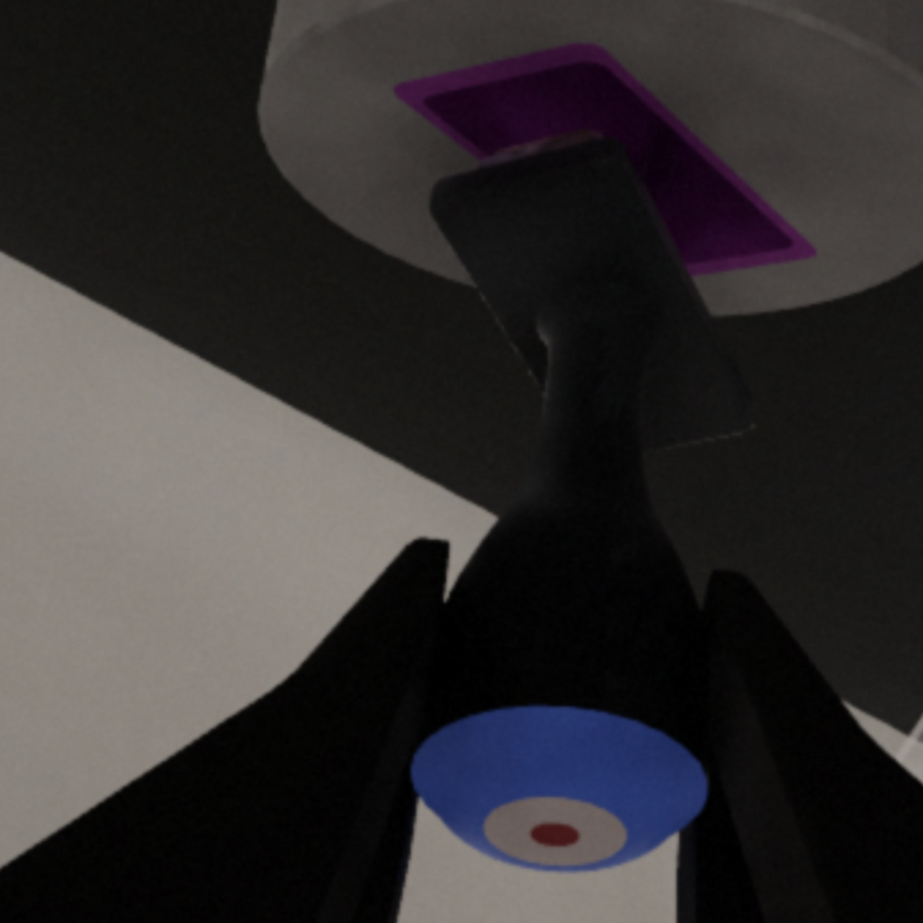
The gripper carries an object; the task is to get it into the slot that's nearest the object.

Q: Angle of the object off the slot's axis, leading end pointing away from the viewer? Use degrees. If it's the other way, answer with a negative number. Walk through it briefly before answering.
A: If it were straight, the object would be seen about 66° from end-on
It's seen about 46° from end-on
Its tail end leans 66 - 46 = 20° toward the viewer, so its leading end points away from the viewer
So: +20

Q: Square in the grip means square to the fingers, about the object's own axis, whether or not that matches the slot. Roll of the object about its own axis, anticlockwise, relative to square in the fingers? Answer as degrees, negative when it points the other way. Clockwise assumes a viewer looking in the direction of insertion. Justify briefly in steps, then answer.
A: Across its leading end, its midline runs from [547, 274] to [666, 246]
Square in the fingers, that would run from [542, 252] to [670, 268]
So it's rolled about 28° anticlockwise
So: +28

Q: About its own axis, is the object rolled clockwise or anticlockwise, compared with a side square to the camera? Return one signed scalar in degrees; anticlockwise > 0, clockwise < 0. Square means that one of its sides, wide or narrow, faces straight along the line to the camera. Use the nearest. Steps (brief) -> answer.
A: Across its leading end, its midline runs from [547, 274] to [666, 246]
Square to the camera, that would run from [542, 254] to [670, 266]
So it's rolled about 25° anticlockwise
So: +25

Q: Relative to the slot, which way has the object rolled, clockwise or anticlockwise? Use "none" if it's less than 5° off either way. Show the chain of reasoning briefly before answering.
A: Across its leading end, its midline runs from [547, 274] to [666, 246]
Matched to the slot, that would run from [551, 279] to [663, 240]
So it's rolled about 8° clockwise
So: Clockwise

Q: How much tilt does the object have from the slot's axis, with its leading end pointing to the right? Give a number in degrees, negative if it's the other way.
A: -1

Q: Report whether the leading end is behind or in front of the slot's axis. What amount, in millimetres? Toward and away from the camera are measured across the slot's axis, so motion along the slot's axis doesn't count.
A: Behind, 3.6 mm

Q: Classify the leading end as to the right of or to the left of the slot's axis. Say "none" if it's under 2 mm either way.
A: none

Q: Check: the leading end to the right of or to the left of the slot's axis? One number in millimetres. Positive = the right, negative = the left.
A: -0.4

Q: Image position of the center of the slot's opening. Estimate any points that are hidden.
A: [619, 177]

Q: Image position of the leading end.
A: [606, 260]

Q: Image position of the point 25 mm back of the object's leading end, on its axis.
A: [588, 463]

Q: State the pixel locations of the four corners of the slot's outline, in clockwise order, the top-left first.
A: [415, 98], [597, 58], [799, 246], [636, 272]

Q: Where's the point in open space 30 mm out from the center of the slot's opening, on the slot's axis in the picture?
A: [587, 473]

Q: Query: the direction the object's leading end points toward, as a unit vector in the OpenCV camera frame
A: [0.04, -0.74, 0.67]

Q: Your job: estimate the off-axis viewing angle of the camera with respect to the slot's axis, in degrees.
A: 63°

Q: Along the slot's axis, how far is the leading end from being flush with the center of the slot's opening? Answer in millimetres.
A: 7.2 mm

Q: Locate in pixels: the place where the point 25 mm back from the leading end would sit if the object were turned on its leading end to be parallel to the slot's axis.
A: [579, 508]

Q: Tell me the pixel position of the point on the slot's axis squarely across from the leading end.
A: [611, 245]

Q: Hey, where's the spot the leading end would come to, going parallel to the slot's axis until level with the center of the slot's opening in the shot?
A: [613, 193]
